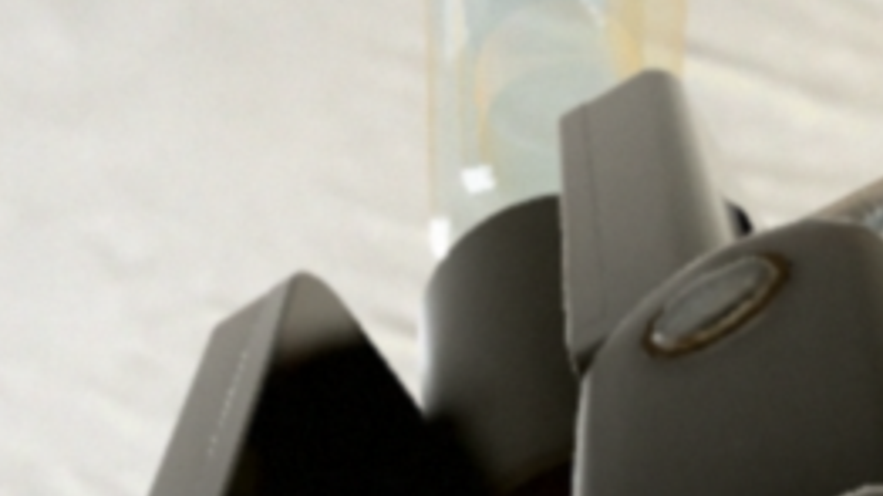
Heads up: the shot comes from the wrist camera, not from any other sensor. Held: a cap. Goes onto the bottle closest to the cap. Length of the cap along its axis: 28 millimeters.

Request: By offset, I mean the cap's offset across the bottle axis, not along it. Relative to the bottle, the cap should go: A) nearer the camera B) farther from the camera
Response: A
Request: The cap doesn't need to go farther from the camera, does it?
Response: No, it doesn't.
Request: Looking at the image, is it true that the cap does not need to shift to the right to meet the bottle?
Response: No
